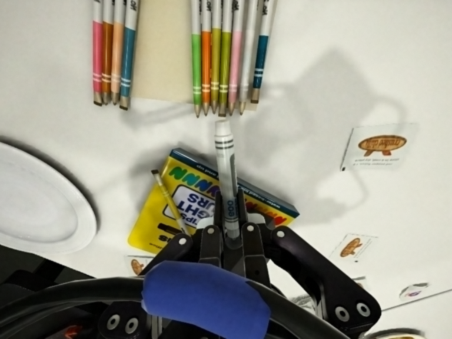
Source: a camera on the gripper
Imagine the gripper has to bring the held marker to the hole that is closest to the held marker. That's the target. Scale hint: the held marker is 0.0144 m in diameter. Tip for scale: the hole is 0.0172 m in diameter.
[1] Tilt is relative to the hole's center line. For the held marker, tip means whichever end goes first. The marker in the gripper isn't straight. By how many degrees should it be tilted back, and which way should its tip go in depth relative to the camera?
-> 6.6°, tip away from the camera

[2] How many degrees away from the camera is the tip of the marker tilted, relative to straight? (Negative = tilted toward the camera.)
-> -6.6°

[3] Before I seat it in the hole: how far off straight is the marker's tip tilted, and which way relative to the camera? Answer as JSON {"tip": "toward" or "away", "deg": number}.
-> {"tip": "toward", "deg": 6.6}

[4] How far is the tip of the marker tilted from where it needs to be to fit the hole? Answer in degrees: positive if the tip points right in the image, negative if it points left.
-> -7.3°

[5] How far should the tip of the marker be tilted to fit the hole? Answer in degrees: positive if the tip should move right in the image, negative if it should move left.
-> +7.3°

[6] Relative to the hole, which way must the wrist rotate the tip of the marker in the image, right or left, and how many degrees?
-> Right, 7.3 degrees
